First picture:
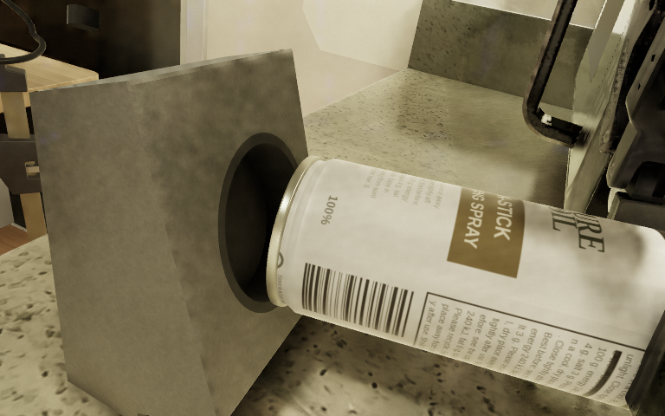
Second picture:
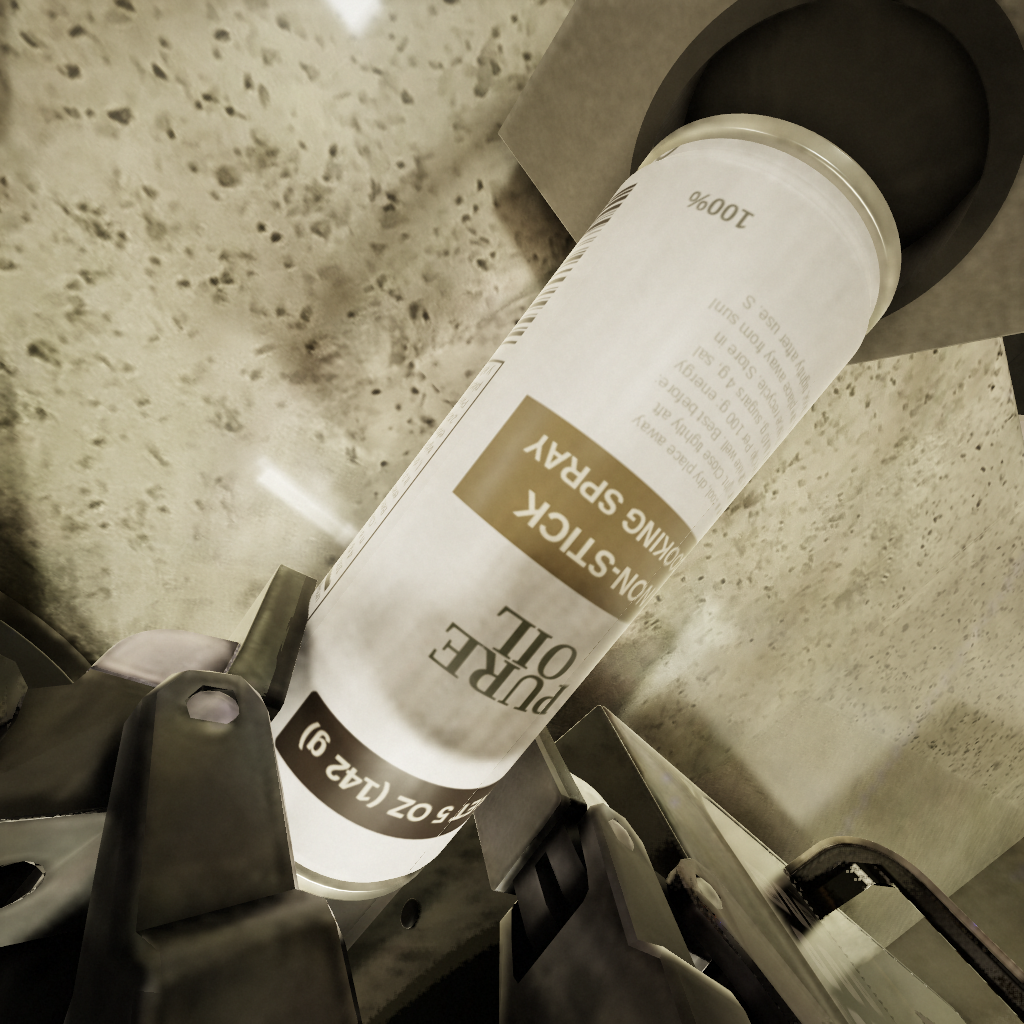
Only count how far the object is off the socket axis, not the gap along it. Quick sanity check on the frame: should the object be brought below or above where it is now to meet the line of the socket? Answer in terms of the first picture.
Above
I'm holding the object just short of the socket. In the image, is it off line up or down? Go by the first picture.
down
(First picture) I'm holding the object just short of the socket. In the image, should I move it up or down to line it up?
up
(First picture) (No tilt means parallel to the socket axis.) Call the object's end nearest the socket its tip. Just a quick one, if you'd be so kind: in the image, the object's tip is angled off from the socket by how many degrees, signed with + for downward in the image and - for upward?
-12.6°
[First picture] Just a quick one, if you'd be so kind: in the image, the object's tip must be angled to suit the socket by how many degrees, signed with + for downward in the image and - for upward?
+12.6°
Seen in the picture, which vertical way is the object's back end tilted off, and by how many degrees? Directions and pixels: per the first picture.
Down, 12.6°
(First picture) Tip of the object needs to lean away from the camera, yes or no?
Yes
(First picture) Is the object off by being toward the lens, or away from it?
Away from the lens, 3.2 mm.
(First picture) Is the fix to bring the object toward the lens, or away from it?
Toward the lens, 3.2 mm.
